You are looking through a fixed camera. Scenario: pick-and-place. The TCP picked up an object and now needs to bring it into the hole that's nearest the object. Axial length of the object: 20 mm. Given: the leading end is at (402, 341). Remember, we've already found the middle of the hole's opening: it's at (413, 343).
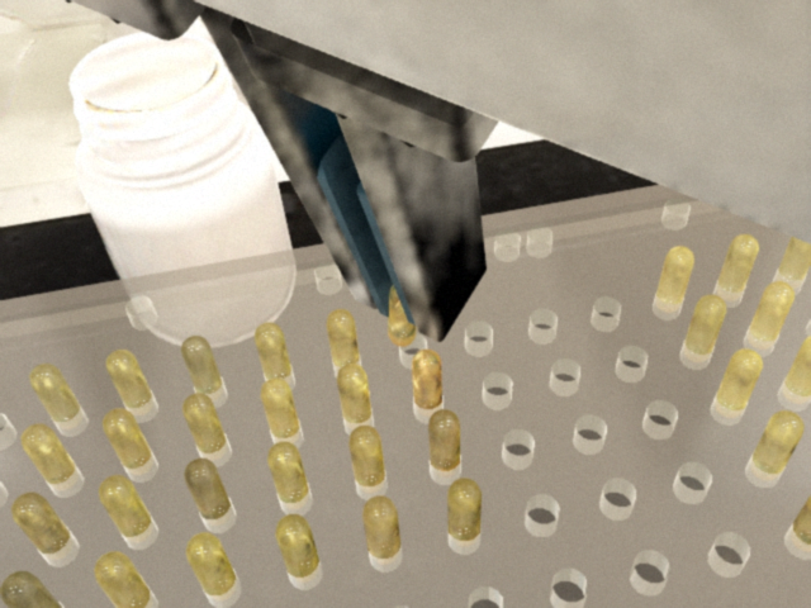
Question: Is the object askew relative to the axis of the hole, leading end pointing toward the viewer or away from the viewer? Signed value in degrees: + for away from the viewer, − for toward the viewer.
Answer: 3
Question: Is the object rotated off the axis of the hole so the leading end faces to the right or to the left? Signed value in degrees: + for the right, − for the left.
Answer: -3
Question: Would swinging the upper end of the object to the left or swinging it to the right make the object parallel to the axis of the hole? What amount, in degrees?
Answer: 3 deg left
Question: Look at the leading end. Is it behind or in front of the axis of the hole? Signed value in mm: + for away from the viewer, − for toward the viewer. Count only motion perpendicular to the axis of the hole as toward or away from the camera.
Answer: -4
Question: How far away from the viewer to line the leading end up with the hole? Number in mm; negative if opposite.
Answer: 4
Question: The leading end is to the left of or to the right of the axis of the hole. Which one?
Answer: Left
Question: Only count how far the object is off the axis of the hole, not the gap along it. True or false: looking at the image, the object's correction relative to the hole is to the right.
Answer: True
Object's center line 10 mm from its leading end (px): (402, 312)
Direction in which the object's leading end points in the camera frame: [-0.01, 0.64, 0.77]
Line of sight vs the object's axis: 37 deg
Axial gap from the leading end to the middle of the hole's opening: 5 mm
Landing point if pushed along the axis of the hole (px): (403, 356)
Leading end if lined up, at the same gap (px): (412, 328)
